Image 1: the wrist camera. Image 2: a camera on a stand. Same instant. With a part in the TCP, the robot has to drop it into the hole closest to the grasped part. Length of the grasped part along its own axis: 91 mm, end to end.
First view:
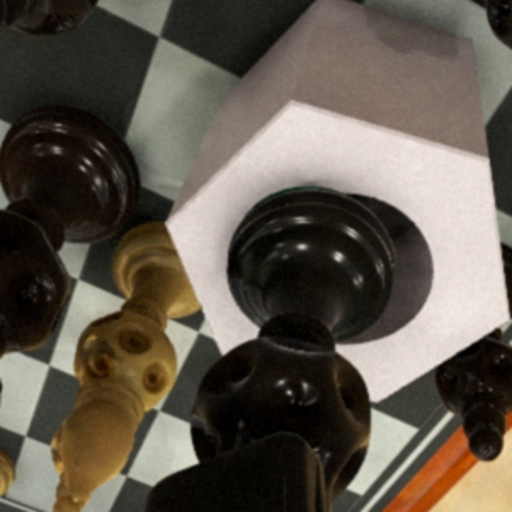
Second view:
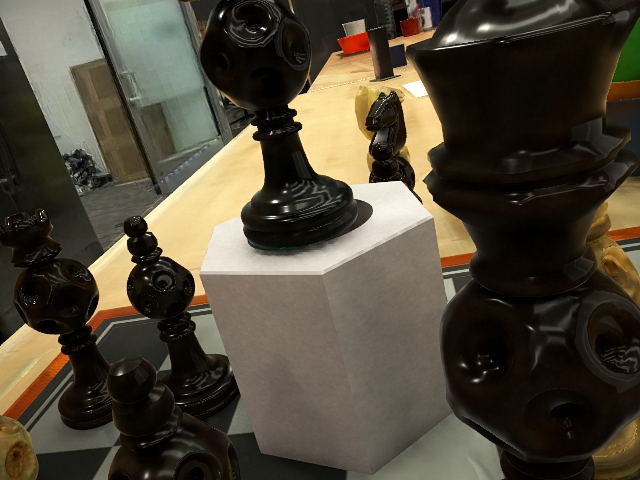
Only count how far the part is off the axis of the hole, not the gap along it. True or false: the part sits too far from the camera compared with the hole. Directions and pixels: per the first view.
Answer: False

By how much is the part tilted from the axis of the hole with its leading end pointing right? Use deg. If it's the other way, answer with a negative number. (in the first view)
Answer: 0

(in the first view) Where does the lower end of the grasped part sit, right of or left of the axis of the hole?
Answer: left

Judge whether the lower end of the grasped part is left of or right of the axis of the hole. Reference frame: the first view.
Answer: left
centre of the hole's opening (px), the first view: (340, 274)
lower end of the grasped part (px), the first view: (311, 259)
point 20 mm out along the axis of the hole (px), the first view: (331, 337)
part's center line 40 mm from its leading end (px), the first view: (286, 400)
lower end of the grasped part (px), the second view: (302, 225)
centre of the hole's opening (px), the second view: (311, 221)
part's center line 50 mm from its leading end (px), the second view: (251, 33)
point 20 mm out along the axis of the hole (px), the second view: (294, 153)
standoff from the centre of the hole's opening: 1.5 mm
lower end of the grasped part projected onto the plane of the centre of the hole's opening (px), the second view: (303, 230)
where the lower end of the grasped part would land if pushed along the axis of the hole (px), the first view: (312, 255)
